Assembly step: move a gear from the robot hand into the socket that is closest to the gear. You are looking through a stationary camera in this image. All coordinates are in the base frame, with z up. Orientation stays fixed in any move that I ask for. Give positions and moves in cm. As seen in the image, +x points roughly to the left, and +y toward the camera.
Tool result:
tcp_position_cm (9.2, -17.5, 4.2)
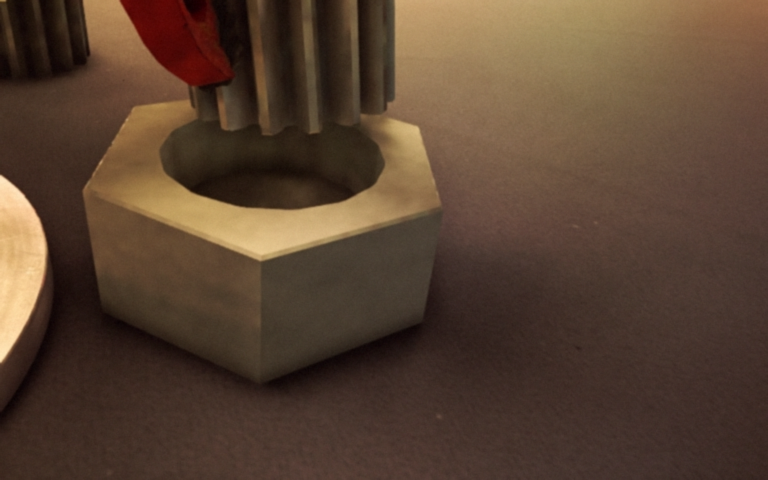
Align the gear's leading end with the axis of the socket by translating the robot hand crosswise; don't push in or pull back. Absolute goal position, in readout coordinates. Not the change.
(9.5, -16.0, 4.2)

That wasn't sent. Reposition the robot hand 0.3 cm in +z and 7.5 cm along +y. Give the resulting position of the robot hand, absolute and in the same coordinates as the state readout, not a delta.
(9.2, -10.0, 4.5)
